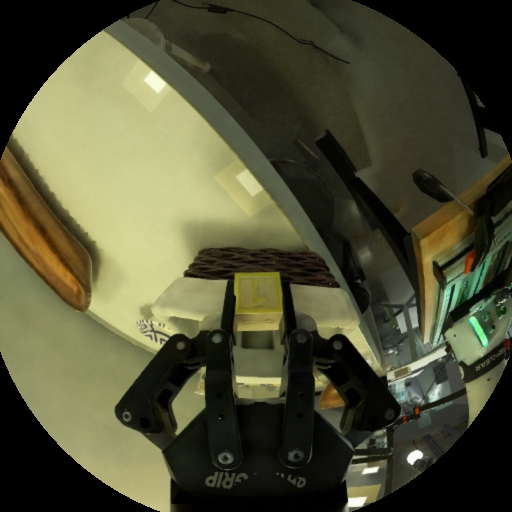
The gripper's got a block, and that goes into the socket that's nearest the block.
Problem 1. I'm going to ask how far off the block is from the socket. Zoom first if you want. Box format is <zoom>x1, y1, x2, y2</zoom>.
<zoom>220, 270, 320, 370</zoom>
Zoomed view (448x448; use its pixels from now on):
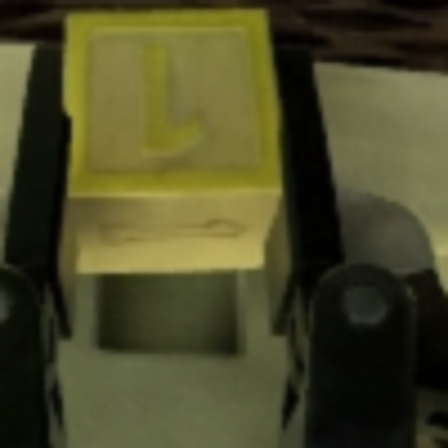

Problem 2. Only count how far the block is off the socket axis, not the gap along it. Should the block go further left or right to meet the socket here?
right

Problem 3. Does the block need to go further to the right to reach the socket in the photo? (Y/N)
Y

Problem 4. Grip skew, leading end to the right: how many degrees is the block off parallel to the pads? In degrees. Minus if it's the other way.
0

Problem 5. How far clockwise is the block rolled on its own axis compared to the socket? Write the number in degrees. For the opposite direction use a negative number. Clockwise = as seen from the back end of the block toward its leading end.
-4

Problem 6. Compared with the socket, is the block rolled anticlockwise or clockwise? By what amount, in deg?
anticlockwise, 4 degrees

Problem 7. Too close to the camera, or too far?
Too close.

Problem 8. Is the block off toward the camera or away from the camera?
toward the camera

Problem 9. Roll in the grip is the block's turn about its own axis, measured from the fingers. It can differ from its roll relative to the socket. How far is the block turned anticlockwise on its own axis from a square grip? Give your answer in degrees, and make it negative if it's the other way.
2

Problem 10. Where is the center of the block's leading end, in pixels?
[166, 189]

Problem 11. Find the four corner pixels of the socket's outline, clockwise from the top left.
[101, 216], [244, 222], [246, 356], [89, 350]

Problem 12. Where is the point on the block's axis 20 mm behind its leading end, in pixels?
[169, 131]

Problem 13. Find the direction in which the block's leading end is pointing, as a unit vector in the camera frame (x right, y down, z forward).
[-0.01, 0.67, 0.74]

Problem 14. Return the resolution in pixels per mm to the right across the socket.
4.8

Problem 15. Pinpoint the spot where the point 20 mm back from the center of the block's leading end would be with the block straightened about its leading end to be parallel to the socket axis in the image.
[171, 121]

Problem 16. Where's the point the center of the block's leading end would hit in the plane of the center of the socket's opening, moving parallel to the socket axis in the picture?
[160, 292]
